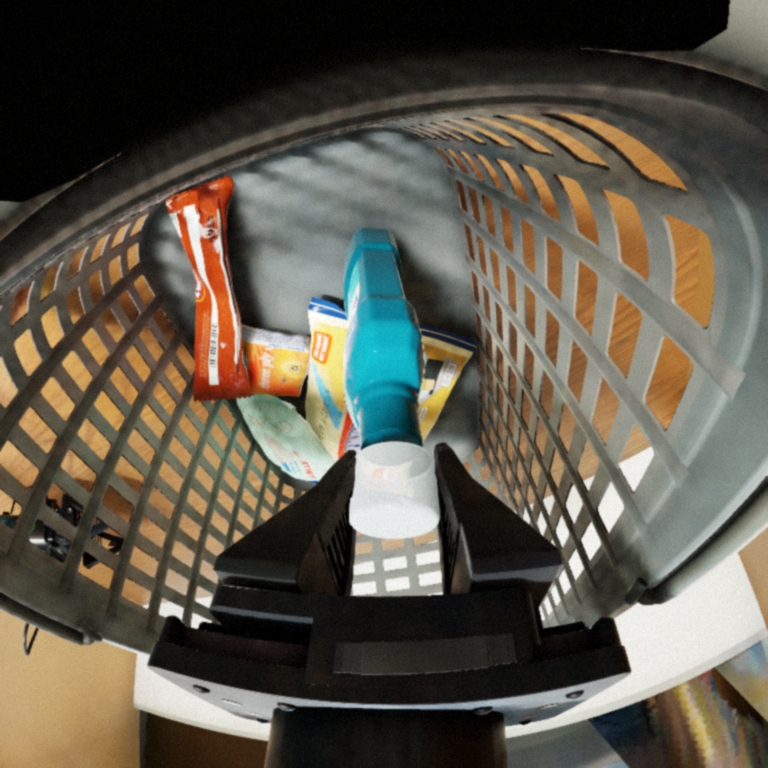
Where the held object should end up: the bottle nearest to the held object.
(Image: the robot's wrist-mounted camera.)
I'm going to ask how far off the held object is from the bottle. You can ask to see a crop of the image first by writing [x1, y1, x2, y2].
[310, 420, 480, 590]
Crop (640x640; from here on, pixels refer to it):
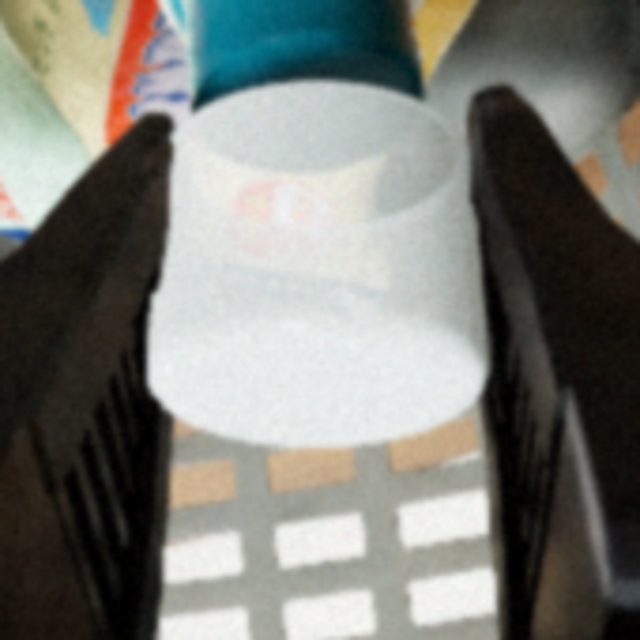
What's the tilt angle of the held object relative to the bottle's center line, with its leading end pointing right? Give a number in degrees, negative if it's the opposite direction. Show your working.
Leading end at x=316, y=162
20 mm back along its center line: x=317, y=333
If it were straight, that would be at x=335, y=325
The difference has a component of 19.4 px left
At about 10.1 px/mm, that's 19.4 / 10.1 = 1.9 mm
Its rear end leans asin(1.9 / 20) = 5° that way, so its leading end points right
Answer: 5
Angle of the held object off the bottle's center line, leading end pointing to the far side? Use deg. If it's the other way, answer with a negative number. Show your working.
If it were straight, the held object would be seen about 55° from end-on
It's seen about 59° from end-on
Its rear end leans 59 - 55 = 4° to the far side, so its leading end points to the near side
Answer: -4
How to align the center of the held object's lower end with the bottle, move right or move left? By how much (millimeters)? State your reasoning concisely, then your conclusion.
Leading end at x=316, y=162, bottle at x=309, y=114
Gap along the axis ≈ 6.6 mm
Pushed straight on, it lands at x=310, y=114
Its miss has a component of 0.8 px right
Scale that way ≈ 9.12 px/mm
Offset = 0.8 / 9.12 = 0.1 mm
Answer: Left, 0.1 mm
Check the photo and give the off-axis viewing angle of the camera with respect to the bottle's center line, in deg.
53°
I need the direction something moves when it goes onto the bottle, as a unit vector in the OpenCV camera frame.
[-0.08, -0.68, 0.73]
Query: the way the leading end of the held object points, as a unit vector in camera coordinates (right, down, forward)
[0.01, -0.74, 0.67]
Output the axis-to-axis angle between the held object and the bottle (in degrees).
7°
